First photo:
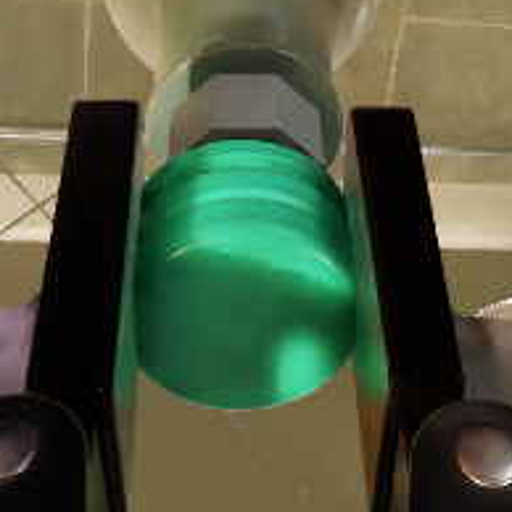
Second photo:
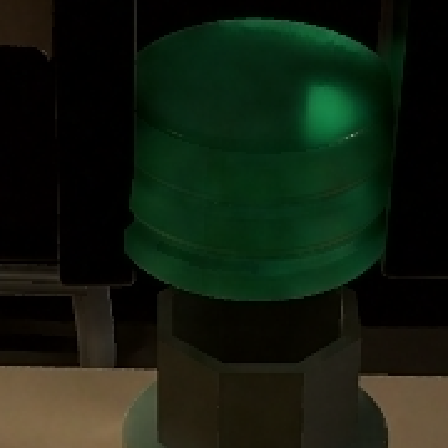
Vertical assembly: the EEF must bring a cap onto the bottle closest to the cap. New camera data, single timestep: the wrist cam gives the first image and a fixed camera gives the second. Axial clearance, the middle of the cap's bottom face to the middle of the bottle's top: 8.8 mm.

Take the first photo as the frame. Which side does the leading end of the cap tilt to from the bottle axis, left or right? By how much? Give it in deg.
1° left
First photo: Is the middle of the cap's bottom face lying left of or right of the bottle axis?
Left
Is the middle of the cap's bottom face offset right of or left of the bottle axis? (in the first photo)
Left
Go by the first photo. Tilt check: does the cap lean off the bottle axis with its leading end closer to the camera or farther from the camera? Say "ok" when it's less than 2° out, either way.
ok
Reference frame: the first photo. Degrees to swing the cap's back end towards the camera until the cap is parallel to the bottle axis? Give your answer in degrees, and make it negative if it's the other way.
1
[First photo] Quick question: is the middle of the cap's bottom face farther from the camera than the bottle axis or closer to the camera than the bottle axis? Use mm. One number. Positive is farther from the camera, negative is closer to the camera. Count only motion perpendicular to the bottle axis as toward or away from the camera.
-1.6
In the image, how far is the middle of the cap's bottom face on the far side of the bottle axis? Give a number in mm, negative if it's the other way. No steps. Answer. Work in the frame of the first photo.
-1.6
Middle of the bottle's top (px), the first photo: (245, 194)
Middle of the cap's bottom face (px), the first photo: (239, 230)
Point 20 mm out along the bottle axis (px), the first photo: (246, 310)
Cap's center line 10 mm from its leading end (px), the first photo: (241, 291)
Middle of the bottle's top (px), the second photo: (257, 315)
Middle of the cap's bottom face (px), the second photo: (251, 227)
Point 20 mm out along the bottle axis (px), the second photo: (262, 129)
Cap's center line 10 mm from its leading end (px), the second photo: (255, 133)
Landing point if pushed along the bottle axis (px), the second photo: (249, 306)
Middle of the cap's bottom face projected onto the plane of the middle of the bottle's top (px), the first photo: (239, 183)
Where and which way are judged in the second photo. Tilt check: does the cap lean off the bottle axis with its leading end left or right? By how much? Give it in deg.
1° left
